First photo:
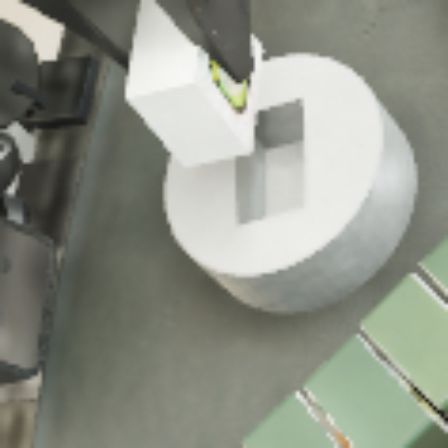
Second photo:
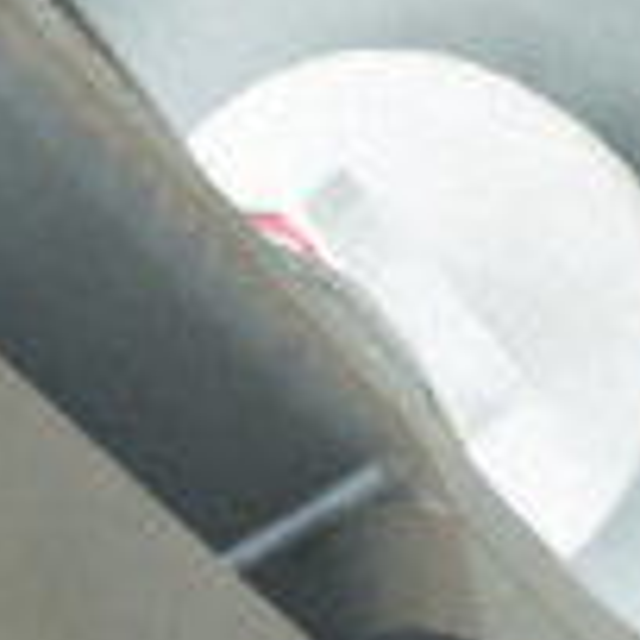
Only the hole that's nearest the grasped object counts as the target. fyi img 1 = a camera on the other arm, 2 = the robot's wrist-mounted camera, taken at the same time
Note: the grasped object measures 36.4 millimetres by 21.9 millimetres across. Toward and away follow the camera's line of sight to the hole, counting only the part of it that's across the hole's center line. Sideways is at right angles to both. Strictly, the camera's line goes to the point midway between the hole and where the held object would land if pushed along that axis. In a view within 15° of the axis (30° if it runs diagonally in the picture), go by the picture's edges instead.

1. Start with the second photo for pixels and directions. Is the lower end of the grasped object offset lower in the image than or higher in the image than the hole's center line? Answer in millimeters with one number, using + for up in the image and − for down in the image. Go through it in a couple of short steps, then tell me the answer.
Leading end at (291, 350), hole at (370, 330)
Gap along the axis ≈ 31.1 mm
Pushed straight in, it lands at (373, 334)
Its miss has a component of 4.4 px down in the image
Scale that way ≈ 7.77 px/mm
Offset = 4.4 / 7.77 = 0.6 mm
Answer: -0.6
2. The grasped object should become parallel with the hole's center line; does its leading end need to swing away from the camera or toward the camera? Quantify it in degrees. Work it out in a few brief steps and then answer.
Leading end at (291, 350)
10 mm back along its center line: (260, 363)
If it were straight, that would be at (257, 357)
The difference has a component of 1.7 px toward the camera
At about 9.13 px/mm, that's 1.7 / 9.13 = 0.2 mm
Its rear end leans asin(0.2 / 10) = 1° that way, so its leading end points away from the camera
Answer: 1 deg toward
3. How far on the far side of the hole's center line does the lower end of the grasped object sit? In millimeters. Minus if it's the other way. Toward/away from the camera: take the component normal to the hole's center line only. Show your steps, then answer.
The second photo: leading end at (291, 350), hole at (370, 330)
The first photo: leading end at (224, 107), hole at (269, 160)
Let g be the gap along the axis, d the offset away from the second photo's camera, and s the offset downward in the second photo
s ≈ 0.6 mm
In the second photo it looks 8.9 mm out along the axis: 0.29 g + 0.96 d - 0.01 s = 8.9
In the first photo it looks 20.1 mm out along the axis: 0.63 g - 0.7 d + 0.34 s = 20.1
Solving: g = 31.4 mm, d = -0.2 mm
Answer: -0.2
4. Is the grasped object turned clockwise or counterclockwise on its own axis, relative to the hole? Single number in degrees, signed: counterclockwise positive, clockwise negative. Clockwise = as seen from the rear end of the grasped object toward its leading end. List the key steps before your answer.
Across its leading end, its midline runs from (194, 218) to (393, 489)
Matched to the hole, that would run from (186, 225) to (402, 483)
So it's rolled about 4° clockwise
Answer: -4
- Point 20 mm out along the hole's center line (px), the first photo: (240, 128)
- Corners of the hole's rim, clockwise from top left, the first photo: (235, 116), (303, 97), (306, 207), (236, 226)
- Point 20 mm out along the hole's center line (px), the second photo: (321, 340)
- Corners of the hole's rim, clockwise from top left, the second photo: (220, 278), (343, 162), (536, 388), (399, 503)
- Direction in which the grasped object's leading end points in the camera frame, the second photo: [0.35, -0.01, 0.94]
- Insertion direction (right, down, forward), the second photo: [0.38, 0.04, 0.92]
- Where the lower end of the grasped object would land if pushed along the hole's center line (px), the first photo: (270, 159)
